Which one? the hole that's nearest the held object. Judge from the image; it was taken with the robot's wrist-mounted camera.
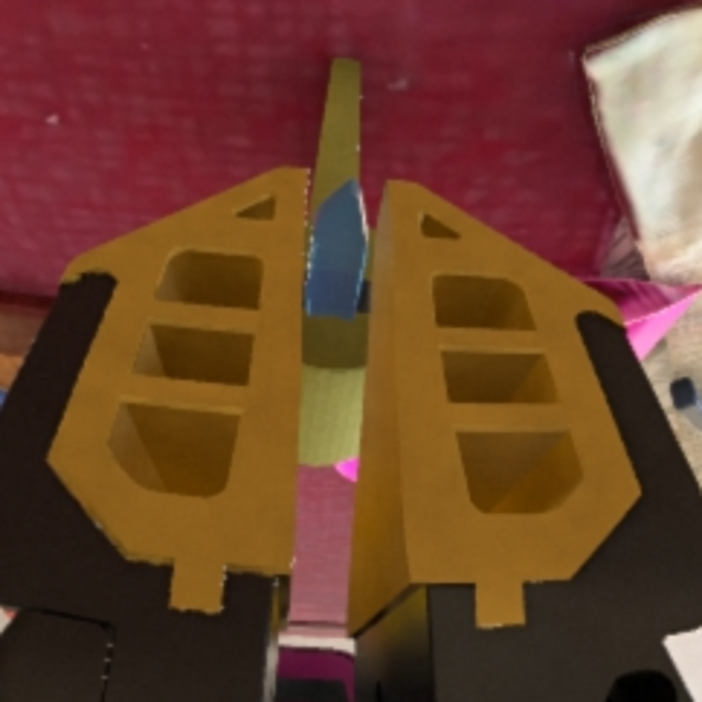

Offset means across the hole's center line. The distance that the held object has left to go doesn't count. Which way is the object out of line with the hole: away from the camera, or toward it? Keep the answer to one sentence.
It is out of line toward the camera.
